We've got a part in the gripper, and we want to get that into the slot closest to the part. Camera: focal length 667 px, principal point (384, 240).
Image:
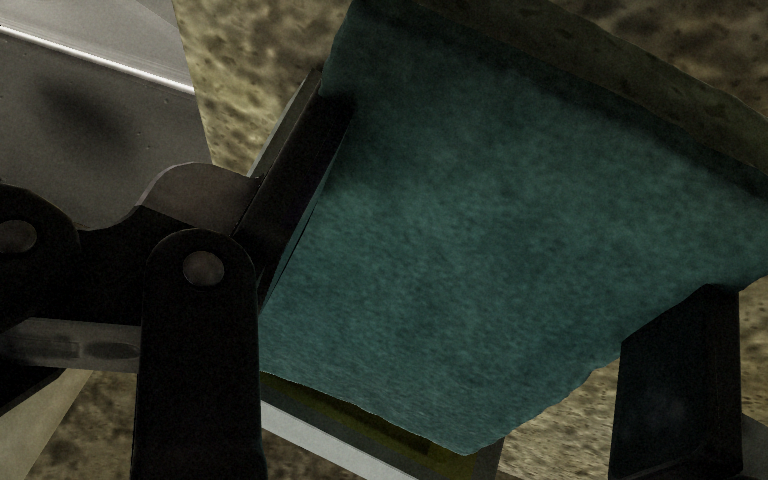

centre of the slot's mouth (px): (354, 373)
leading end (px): (358, 378)
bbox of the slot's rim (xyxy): [223, 283, 464, 460]
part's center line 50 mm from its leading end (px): (429, 294)
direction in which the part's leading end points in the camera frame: [-0.33, 0.52, 0.78]
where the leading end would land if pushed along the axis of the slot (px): (345, 383)
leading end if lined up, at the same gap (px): (367, 367)
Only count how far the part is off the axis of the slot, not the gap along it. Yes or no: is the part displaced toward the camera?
Yes
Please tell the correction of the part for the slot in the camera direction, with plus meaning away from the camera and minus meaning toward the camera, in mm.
+3.9 mm
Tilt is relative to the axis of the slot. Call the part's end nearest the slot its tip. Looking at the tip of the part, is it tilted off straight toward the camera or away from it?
Away
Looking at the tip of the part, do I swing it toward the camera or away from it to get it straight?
Toward
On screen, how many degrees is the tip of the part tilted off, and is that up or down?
13°, down
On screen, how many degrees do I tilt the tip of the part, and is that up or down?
13°, up
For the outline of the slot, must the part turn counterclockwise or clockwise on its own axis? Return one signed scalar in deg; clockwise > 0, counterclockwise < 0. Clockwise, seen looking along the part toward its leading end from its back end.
1
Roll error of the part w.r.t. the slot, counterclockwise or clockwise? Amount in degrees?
counterclockwise, 1 degree
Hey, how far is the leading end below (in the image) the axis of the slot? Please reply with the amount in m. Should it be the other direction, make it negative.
0.0018
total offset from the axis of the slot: 0.0043 m
